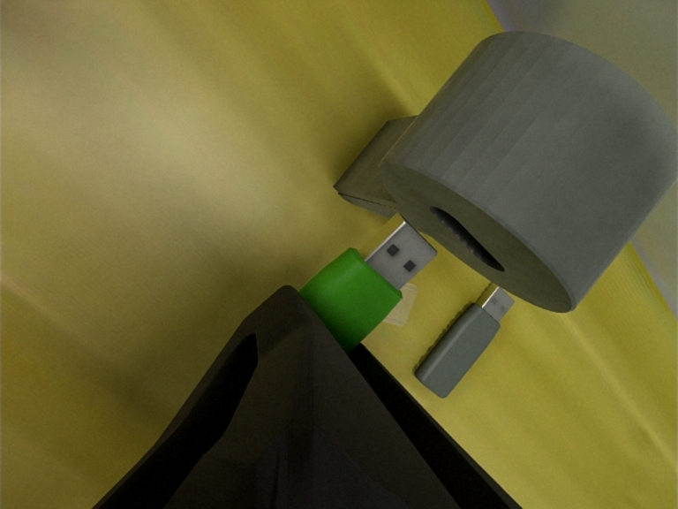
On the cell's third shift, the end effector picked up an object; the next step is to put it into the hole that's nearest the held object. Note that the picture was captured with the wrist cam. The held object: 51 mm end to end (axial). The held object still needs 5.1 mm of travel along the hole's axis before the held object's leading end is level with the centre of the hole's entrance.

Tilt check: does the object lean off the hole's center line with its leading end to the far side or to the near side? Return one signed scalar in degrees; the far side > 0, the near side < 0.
-11
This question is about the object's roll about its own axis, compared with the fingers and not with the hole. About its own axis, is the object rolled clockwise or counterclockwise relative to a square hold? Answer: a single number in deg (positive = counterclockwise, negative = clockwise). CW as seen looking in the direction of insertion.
-9
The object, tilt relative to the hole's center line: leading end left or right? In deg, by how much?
right, 8°
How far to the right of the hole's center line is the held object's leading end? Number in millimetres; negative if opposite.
-8.4
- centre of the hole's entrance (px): (467, 239)
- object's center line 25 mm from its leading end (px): (332, 313)
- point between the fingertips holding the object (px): (304, 332)
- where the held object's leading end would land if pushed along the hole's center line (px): (434, 213)
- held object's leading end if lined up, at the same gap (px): (451, 258)
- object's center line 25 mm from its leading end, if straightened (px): (341, 327)
